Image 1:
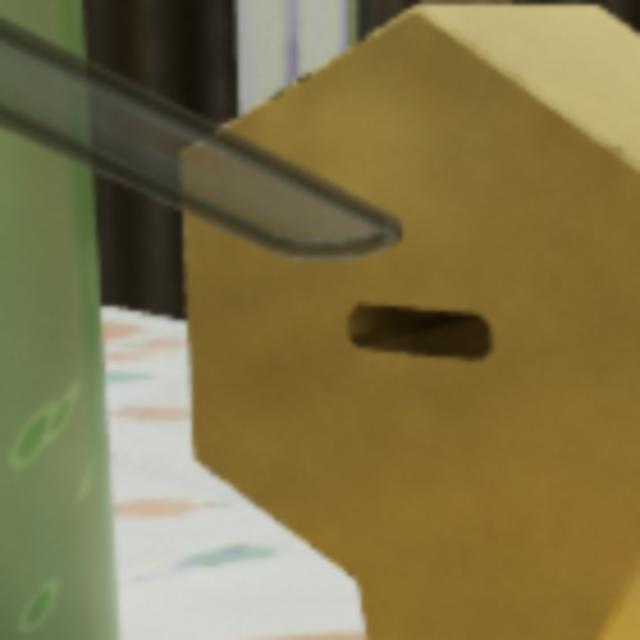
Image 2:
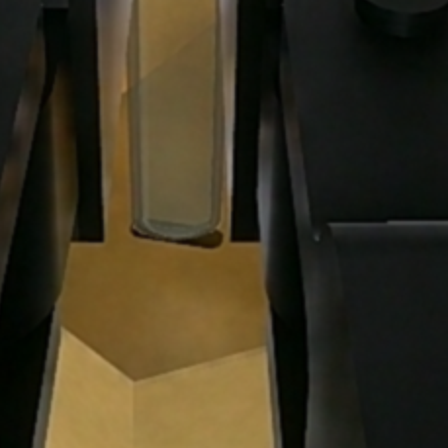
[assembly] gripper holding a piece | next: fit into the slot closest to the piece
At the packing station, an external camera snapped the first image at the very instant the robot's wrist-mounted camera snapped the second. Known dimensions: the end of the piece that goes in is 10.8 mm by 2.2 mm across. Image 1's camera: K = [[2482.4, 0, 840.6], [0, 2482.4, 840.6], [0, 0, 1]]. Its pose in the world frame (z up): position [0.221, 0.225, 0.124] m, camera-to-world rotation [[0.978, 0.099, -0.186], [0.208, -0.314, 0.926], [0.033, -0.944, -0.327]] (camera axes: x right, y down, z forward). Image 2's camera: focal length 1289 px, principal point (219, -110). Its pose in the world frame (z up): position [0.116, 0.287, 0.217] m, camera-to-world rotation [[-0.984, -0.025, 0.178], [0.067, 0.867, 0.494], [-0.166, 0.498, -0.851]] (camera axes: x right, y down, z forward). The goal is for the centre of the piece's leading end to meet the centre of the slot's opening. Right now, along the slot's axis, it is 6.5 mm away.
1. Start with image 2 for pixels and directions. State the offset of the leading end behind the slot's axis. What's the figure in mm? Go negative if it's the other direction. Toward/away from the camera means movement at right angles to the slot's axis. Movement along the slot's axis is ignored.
-7
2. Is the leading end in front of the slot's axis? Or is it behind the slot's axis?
In front
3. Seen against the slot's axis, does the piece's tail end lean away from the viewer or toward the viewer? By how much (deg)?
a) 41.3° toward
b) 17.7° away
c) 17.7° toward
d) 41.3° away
c
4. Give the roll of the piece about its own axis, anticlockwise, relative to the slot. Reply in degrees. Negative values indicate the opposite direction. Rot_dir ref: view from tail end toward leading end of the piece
12.6
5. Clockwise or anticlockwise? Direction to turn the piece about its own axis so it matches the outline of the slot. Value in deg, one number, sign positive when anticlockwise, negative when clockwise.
-12.6
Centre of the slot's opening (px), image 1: (419, 332)
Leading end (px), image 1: (361, 248)
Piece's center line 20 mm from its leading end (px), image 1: (208, 180)
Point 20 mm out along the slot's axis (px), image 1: (287, 365)
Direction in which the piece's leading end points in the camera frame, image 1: [0.33, 0.00, 0.95]
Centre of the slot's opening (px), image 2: (176, 232)
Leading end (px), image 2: (176, 236)
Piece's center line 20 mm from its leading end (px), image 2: (176, 152)
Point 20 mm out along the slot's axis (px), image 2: (178, 114)
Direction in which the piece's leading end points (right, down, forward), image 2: [-0.03, 0.66, 0.75]
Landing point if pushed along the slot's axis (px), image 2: (175, 273)
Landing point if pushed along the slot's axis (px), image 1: (402, 241)
